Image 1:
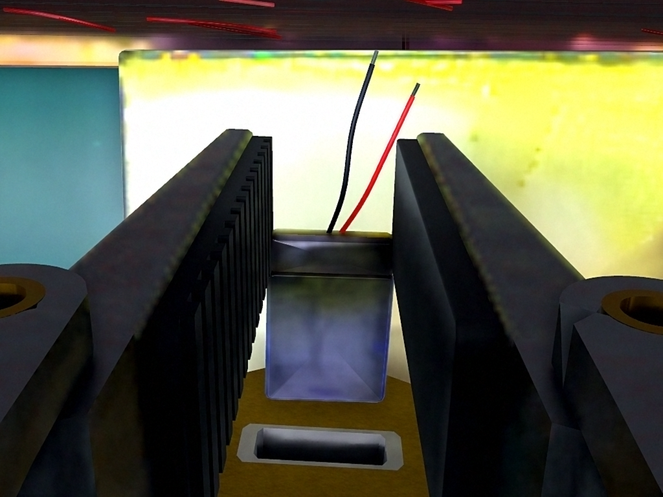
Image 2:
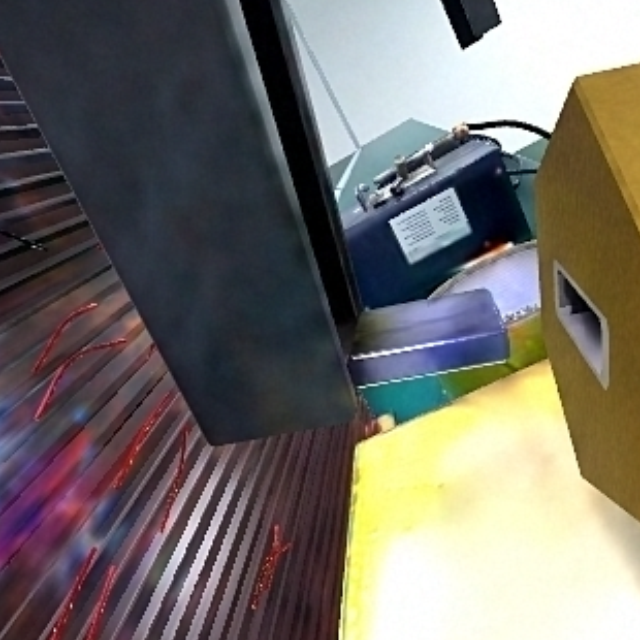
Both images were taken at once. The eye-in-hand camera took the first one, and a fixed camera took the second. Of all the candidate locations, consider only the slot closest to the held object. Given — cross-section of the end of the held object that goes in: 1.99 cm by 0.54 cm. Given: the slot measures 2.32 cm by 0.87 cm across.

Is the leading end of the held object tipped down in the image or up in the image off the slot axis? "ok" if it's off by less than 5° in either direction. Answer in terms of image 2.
ok
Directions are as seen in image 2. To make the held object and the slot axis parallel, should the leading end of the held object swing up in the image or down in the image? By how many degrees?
down, 1°
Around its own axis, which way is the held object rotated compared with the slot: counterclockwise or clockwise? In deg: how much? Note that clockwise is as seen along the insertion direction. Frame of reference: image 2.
counterclockwise, 2°
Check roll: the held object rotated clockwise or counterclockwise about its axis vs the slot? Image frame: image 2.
counterclockwise
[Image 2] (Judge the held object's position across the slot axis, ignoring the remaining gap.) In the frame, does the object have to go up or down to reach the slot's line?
It has to go down in the frame.
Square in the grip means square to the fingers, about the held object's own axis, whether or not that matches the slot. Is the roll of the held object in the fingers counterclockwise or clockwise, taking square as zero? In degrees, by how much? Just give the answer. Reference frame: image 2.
counterclockwise, 2°
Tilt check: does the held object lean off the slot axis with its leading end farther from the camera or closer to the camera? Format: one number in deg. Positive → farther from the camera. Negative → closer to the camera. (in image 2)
0
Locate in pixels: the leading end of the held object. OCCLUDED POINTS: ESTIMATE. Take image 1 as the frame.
(324, 394)
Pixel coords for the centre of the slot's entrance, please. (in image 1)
(320, 446)
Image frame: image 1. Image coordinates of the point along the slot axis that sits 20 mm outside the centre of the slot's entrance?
(326, 347)
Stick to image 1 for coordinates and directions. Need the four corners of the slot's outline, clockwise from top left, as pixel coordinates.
(258, 427), (385, 434), (387, 465), (252, 458)
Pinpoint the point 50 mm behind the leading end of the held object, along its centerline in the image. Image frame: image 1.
(339, 97)
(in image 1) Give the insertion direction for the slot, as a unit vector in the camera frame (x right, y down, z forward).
[-0.05, 0.92, 0.38]
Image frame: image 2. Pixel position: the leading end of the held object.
(500, 320)
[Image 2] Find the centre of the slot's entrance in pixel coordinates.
(577, 317)
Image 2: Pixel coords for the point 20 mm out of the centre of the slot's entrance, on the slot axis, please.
(448, 337)
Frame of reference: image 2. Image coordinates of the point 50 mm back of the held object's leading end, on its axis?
(202, 376)
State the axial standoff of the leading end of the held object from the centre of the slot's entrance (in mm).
11.7 mm
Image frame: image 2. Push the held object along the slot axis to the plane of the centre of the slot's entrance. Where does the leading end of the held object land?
(576, 307)
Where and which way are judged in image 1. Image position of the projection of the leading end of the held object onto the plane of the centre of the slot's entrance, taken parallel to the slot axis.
(321, 451)
